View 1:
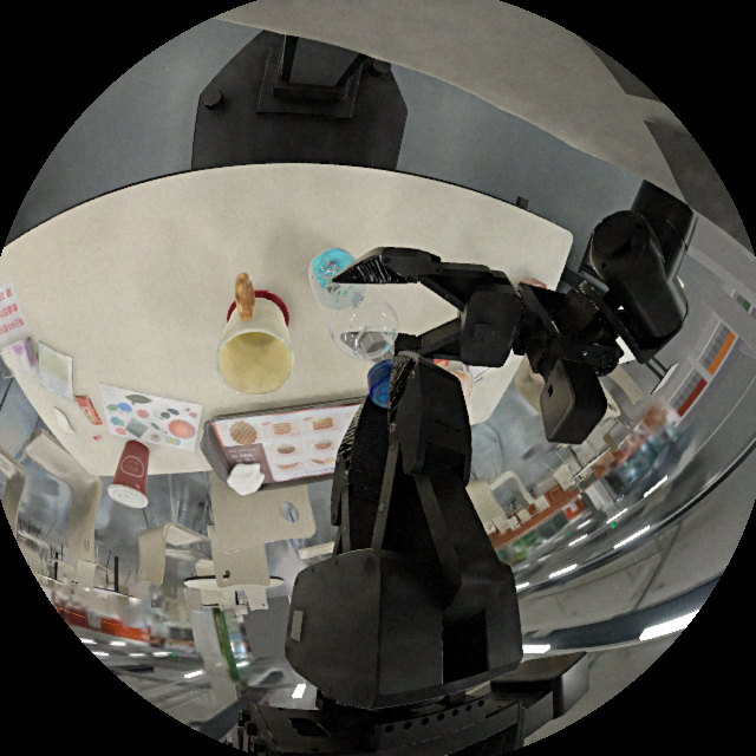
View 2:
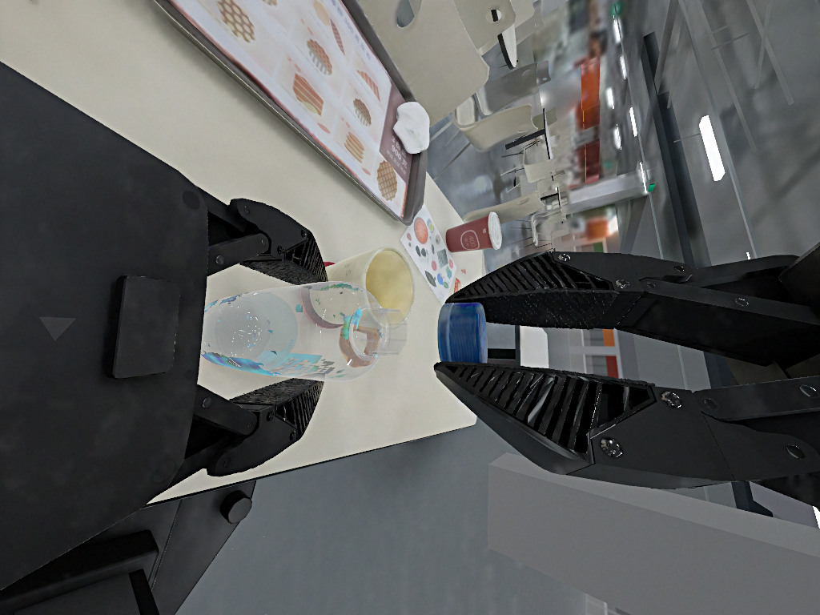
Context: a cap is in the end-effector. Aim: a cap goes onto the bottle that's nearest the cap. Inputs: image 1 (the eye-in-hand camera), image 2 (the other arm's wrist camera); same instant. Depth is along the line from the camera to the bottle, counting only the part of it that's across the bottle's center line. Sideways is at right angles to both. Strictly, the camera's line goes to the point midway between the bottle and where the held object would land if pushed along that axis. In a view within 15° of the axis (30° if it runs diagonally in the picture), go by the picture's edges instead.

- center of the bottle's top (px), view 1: (380, 353)
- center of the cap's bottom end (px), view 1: (389, 376)
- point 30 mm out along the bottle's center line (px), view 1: (394, 378)
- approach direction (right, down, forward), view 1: [-0.33, -0.64, 0.70]
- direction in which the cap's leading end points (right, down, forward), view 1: [-0.11, -0.70, 0.71]
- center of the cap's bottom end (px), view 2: (446, 337)
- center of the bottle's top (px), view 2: (393, 331)
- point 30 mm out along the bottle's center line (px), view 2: (445, 332)
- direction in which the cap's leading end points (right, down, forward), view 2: [-0.92, 0.06, 0.38]
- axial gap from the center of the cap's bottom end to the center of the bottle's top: 29 mm
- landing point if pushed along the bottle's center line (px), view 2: (397, 336)
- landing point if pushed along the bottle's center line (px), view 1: (375, 351)
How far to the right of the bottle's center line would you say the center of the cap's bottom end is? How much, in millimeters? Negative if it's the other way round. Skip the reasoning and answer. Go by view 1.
-2
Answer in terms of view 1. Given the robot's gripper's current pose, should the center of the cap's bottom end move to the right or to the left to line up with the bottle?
right
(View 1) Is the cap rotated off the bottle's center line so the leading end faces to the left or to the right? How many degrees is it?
12° right
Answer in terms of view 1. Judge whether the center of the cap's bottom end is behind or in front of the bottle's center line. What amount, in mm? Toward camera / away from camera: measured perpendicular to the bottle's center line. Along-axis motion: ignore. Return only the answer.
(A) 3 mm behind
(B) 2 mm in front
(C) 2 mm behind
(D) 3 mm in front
D
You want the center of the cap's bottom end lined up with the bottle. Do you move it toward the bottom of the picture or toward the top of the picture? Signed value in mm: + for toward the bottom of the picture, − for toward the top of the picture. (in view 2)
-2
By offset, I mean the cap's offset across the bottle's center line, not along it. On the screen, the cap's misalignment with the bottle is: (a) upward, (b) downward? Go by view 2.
(b) downward
